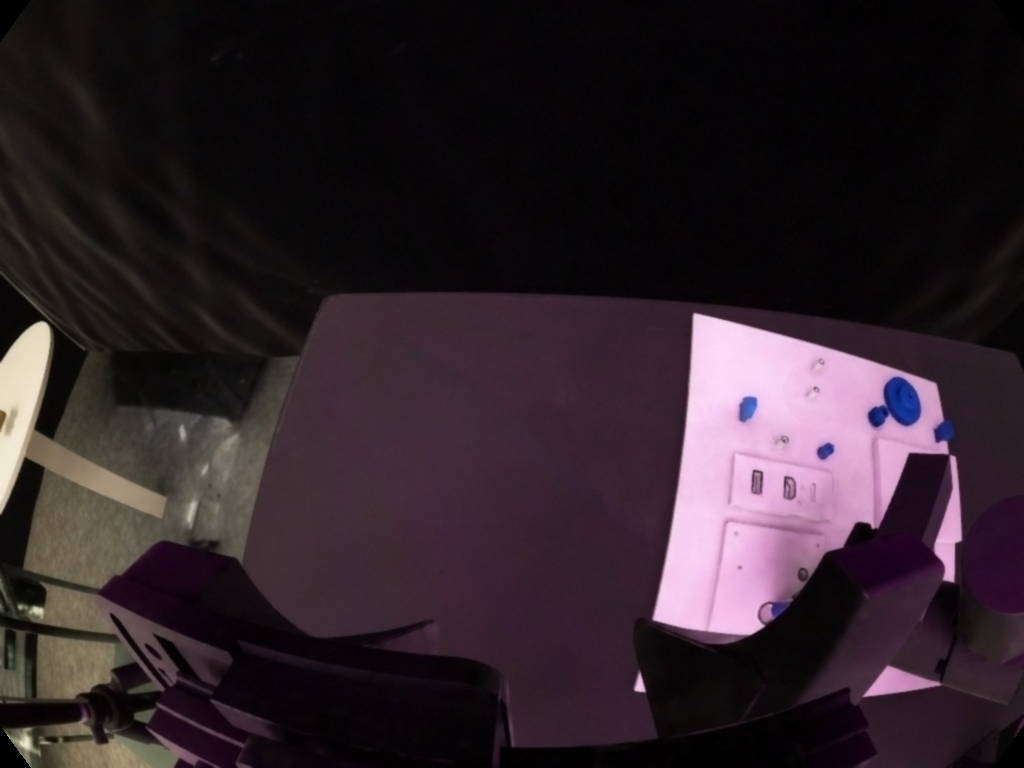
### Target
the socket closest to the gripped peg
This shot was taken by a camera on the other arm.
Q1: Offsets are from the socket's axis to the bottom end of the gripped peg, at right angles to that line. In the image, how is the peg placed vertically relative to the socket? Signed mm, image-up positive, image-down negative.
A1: +3.7 mm
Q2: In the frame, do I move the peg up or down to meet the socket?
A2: down
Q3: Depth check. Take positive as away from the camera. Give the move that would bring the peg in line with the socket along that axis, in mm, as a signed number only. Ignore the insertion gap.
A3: -7.6
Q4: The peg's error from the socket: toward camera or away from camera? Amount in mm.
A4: Away from camera, 7.6 mm.
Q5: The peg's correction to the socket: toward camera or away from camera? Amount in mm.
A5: Toward camera, 7.6 mm.
